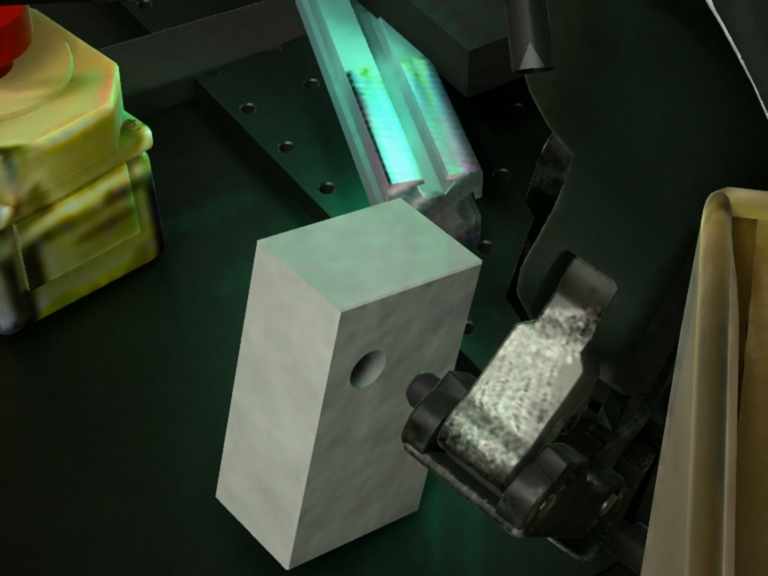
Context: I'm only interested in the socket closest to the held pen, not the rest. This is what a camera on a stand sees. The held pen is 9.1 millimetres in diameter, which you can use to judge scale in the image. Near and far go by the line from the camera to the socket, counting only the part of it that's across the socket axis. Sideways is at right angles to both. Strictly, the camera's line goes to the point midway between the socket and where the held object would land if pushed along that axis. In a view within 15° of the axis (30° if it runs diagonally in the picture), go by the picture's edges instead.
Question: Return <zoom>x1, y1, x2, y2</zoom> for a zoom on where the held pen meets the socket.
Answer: <zoom>310, 280, 440, 410</zoom>
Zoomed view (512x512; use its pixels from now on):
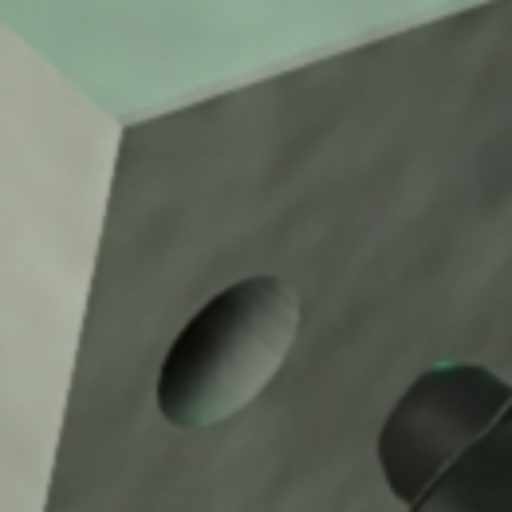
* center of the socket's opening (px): (228, 352)
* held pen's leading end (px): (414, 412)
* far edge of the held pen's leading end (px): (431, 429)
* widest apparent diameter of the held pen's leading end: 148 px
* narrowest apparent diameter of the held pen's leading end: 47 px
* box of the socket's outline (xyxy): [157, 275, 298, 428]
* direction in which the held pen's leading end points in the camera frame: [-0.76, -0.54, 0.37]
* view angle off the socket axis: 57 degrees
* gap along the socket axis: 0.0150 m
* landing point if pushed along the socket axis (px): (250, 270)
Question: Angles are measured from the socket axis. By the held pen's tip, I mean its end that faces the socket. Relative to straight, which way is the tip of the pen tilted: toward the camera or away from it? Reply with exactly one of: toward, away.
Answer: toward
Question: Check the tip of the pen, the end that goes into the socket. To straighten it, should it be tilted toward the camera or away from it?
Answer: Away from it
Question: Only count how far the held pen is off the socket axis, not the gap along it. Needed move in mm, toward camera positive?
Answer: -4.1 mm
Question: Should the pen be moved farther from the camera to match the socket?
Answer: Yes
